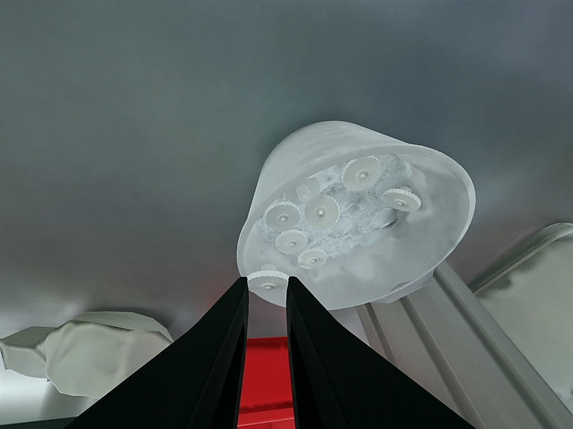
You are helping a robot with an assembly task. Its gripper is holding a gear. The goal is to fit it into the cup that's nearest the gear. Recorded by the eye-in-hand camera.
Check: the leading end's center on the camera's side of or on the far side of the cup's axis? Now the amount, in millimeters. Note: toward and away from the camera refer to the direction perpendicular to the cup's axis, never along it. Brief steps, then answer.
Leading end at (268, 267), cup at (354, 255)
Gap along the axis ≈ 3.6 mm
Pushed straight in, it lands at (267, 259)
Its miss has a component of 17.7 px towards the camera
Scale that way ≈ 1.53 px/mm
Offset = 17.7 / 1.53 = 11.6 mm
Answer: camera's side, 11.6 mm
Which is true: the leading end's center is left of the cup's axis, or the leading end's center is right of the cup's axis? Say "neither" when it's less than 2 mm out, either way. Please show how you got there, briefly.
Leading end at (268, 267), cup at (354, 255)
Gap along the axis ≈ 3.6 mm
Pushed straight in, it lands at (267, 259)
Its miss has a component of 84.3 px left
Scale that way ≈ 2.55 px/mm
Offset = 84.3 / 2.55 = 33.1 mm
Answer: left
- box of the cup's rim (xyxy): [243, 155, 468, 308]
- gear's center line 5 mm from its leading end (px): (268, 280)
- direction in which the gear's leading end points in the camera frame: [-0.03, -0.76, 0.65]
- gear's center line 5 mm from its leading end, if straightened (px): (269, 279)
